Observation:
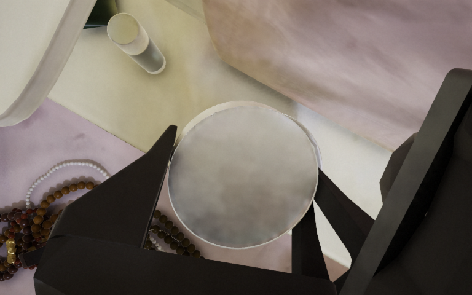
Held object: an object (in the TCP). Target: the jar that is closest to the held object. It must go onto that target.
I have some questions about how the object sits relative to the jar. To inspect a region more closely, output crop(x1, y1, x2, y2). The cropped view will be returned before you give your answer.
crop(50, 5, 340, 295)
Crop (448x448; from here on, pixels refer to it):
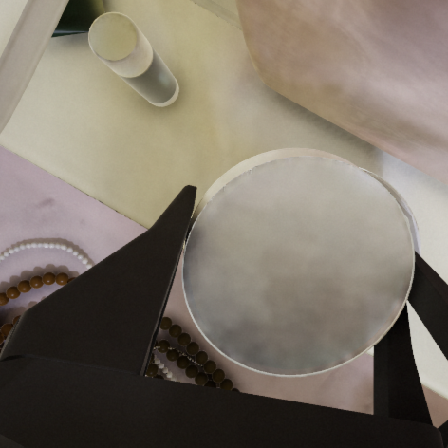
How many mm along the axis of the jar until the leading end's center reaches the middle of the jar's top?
Can't tell exactly from nearly end-on: probably 16 to 34 mm. A look from the side would help.
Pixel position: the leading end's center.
(293, 254)
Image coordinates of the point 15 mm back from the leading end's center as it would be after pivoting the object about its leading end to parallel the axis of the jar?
(296, 259)
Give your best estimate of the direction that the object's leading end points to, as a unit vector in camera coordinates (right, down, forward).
[-0.15, -0.26, 0.95]
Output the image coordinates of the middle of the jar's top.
(339, 254)
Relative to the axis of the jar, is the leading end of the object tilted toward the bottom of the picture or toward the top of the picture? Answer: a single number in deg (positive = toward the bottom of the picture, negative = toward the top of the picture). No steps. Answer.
-14
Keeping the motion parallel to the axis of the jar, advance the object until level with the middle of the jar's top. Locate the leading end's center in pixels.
(289, 247)
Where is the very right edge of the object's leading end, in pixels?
(395, 250)
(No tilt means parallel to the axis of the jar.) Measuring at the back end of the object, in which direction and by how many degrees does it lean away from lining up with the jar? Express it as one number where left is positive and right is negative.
-6°
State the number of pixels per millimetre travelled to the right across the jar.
2.9
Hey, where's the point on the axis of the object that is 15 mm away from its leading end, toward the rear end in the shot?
(302, 272)
